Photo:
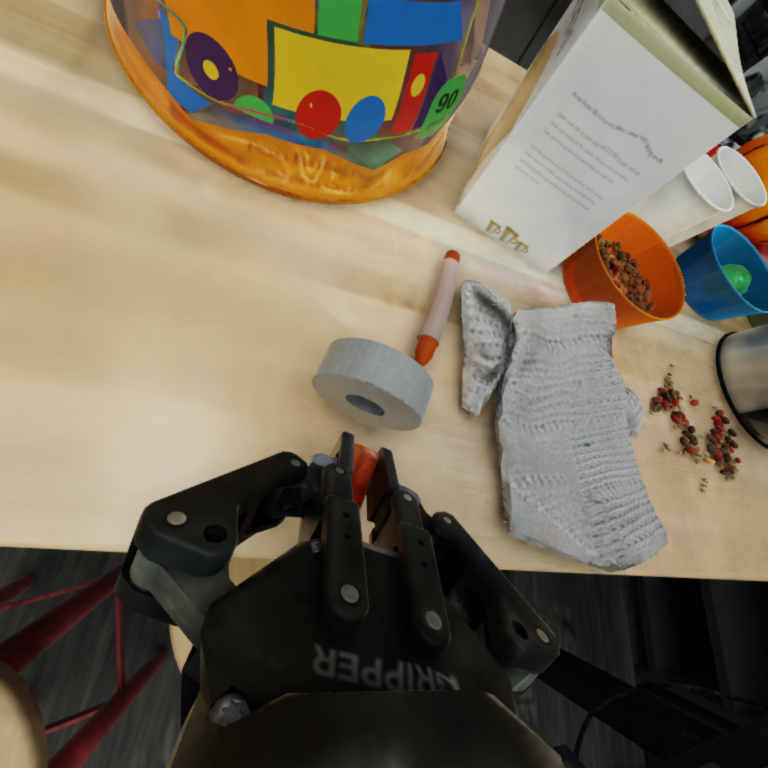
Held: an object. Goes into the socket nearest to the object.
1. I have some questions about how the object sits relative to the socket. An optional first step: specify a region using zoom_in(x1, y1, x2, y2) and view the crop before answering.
zoom_in(300, 370, 430, 500)
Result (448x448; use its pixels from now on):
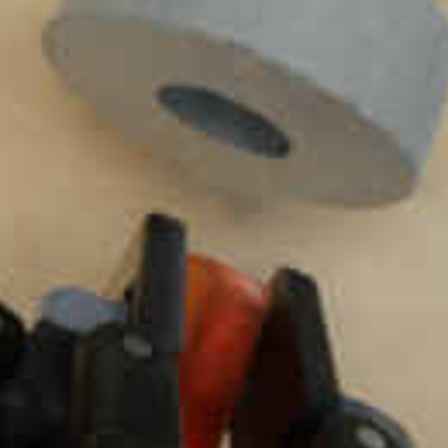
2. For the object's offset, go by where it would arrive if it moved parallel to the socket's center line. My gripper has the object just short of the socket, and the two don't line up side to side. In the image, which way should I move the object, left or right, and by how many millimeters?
Left, 9 mm
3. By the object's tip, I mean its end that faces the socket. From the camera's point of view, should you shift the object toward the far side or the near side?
The near side
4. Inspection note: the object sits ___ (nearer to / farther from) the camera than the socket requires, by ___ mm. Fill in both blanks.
Farther from, 10 mm
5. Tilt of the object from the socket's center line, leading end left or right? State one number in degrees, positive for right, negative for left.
-1
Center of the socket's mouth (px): (225, 122)
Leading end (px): (221, 275)
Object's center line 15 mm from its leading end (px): (187, 365)
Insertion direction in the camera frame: [0.35, -0.85, 0.39]
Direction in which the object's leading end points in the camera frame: [0.33, -0.86, 0.39]
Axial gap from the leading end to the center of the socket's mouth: 0.021 m
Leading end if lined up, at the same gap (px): (175, 242)
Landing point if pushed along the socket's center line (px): (266, 160)
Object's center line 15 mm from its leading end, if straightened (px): (185, 364)
